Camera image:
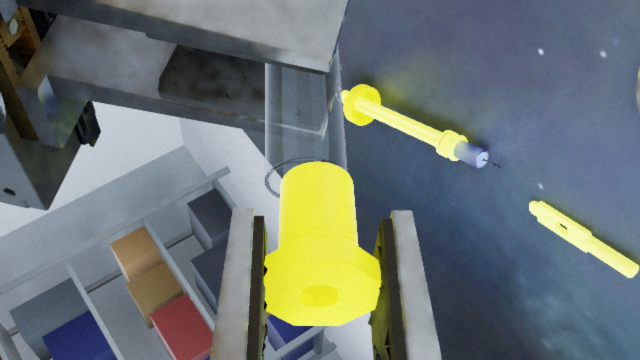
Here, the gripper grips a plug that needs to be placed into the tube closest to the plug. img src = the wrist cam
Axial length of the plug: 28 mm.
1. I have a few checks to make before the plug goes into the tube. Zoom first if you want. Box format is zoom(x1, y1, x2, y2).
zoom(190, 100, 450, 360)
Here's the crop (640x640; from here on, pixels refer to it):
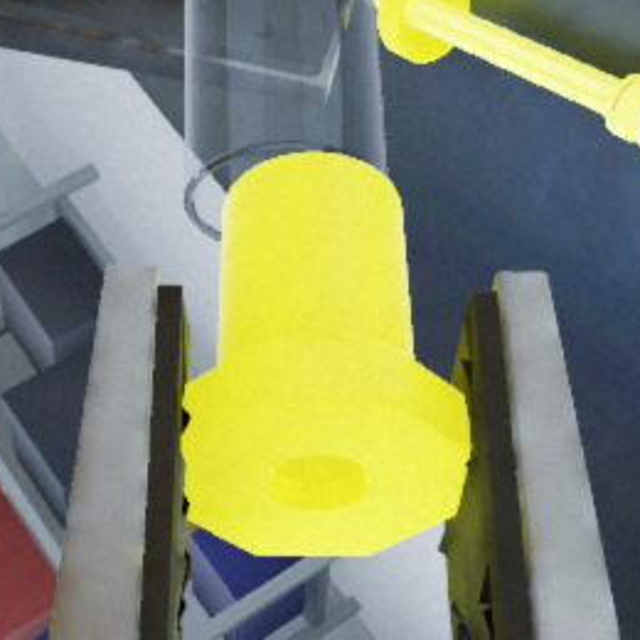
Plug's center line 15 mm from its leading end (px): (315,345)
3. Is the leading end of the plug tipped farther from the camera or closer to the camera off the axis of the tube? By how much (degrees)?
10° farther
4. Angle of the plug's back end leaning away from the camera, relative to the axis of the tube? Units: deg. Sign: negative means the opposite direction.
-10
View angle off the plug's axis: 49°
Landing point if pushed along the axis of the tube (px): (311,184)
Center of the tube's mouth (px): (286,203)
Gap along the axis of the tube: 3 mm
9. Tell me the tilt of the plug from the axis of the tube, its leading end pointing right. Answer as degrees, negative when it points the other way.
1
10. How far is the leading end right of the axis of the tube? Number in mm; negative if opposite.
2
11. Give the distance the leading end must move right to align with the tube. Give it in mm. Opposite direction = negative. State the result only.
-2
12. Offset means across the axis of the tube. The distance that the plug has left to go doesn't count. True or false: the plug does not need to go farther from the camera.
False
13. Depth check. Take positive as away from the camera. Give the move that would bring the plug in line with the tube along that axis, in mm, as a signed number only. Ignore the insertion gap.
+3
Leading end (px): (312,210)
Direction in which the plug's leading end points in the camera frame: [-0.02, -0.75, 0.66]
